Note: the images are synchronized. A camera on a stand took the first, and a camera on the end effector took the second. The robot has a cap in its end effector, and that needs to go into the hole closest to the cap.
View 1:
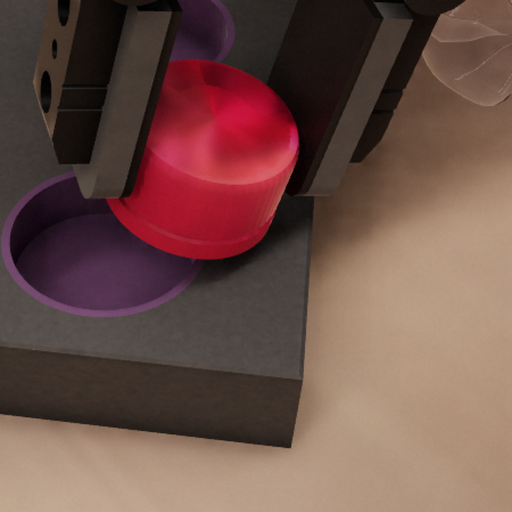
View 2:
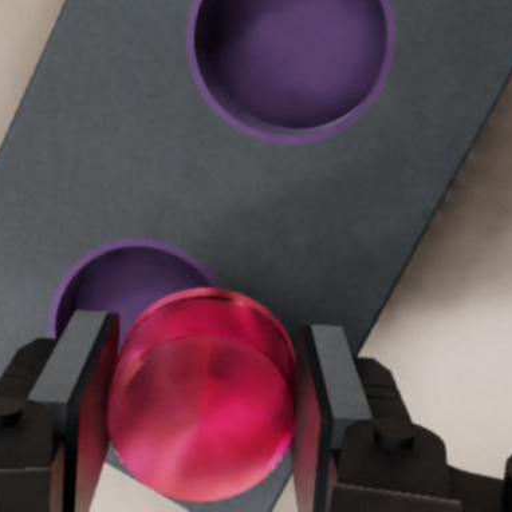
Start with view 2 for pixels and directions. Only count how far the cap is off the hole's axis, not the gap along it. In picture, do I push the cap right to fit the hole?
No

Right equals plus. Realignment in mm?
-14.4 mm

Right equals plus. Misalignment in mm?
14.4 mm

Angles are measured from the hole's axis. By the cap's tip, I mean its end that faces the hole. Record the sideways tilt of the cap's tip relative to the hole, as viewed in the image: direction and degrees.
Left, 11°

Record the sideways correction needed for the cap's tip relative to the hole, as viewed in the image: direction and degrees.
Right, 11°

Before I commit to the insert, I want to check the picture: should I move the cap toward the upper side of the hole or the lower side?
Move it toward the upper side in the picture.

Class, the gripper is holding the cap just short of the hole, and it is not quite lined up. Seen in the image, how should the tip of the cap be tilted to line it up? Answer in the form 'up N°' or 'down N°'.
down 6°
